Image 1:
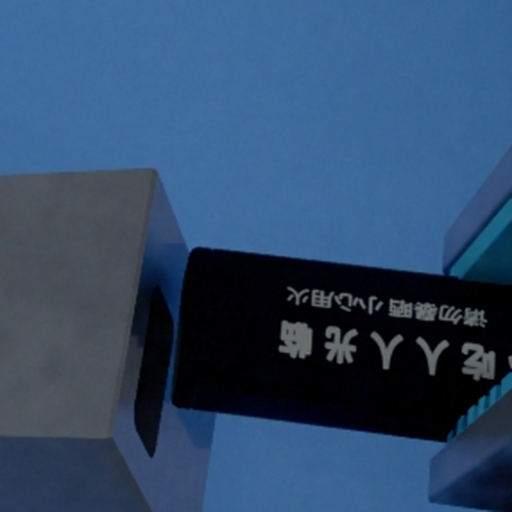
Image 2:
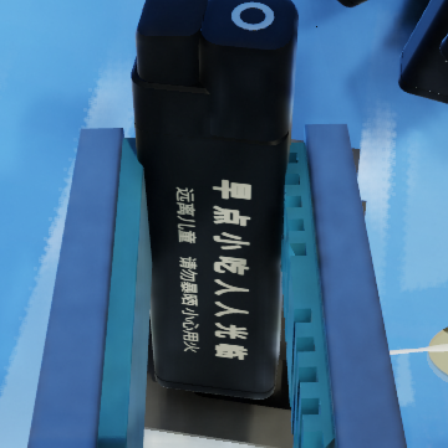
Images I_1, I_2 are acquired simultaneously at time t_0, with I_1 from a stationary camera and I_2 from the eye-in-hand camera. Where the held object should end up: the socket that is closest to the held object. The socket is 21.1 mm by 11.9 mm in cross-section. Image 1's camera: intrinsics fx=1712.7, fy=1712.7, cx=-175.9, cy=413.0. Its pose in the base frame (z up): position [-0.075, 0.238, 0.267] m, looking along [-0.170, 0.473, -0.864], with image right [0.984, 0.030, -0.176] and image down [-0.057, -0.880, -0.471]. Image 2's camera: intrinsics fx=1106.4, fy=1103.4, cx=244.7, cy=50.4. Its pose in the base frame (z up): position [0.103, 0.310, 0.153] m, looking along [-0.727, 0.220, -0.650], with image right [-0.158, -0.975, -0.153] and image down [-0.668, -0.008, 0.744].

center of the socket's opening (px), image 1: [154, 371]
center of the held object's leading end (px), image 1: [180, 325]
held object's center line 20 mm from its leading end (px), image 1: [338, 345]
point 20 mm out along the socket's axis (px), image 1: [312, 372]
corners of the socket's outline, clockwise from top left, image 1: [155, 277], [175, 324], [153, 465], [131, 421]
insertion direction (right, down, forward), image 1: [-0.90, -0.02, 0.44]
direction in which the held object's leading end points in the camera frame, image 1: [-0.98, -0.13, 0.14]
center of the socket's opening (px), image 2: [254, 368]
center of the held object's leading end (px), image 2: [217, 367]
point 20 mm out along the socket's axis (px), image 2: [255, 339]
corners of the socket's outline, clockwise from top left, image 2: [198, 324], [319, 342], [311, 413], [187, 394]
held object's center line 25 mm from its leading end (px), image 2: [216, 278]
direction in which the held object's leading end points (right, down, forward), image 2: [-0.01, 0.74, 0.67]
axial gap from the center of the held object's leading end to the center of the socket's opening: 2.8 mm
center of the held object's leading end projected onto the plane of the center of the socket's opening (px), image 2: [217, 371]
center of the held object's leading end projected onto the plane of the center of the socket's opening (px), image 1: [158, 325]
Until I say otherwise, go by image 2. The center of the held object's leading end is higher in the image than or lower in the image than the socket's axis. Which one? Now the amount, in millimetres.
0.5 mm lower
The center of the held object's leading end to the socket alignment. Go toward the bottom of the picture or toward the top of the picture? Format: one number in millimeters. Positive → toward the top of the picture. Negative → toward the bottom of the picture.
+0.5
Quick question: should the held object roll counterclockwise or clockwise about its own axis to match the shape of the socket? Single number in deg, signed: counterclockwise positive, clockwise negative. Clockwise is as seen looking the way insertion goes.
0
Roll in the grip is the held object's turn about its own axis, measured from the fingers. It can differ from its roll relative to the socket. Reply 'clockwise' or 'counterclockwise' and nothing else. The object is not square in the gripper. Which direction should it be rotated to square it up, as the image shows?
counterclockwise
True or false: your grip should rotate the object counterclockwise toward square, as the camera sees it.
True
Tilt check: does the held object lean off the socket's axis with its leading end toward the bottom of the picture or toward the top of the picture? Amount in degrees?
19° down
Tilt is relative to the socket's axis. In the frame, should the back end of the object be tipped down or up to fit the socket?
down
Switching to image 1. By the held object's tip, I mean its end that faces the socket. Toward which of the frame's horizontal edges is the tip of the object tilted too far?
Toward the top edge
